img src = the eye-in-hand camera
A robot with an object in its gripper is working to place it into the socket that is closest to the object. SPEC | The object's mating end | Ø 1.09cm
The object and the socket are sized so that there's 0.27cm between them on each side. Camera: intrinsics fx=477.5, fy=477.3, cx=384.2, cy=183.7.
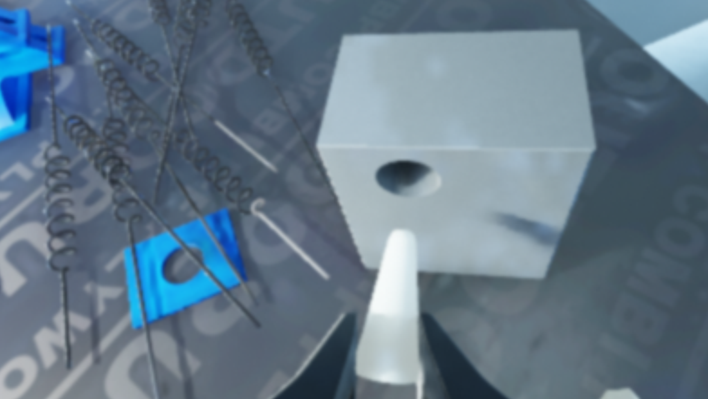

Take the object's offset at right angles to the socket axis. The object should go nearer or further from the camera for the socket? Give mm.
Nearer, 2.5 mm.
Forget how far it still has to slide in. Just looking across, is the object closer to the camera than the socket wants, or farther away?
farther away
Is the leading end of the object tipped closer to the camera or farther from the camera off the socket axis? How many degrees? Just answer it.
22 degrees closer
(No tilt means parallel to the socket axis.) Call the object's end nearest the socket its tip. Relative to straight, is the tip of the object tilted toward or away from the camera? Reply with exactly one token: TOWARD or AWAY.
TOWARD
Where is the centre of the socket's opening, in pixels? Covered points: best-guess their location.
x=408, y=179
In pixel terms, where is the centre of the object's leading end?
x=403, y=229
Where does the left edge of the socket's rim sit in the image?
x=375, y=176
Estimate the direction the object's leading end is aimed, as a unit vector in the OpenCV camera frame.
[0.13, -0.98, 0.18]
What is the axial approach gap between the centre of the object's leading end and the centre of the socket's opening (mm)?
12.7
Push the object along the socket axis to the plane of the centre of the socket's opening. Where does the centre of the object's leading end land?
x=408, y=185
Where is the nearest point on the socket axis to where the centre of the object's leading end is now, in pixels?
x=403, y=224
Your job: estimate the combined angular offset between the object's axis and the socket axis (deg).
22
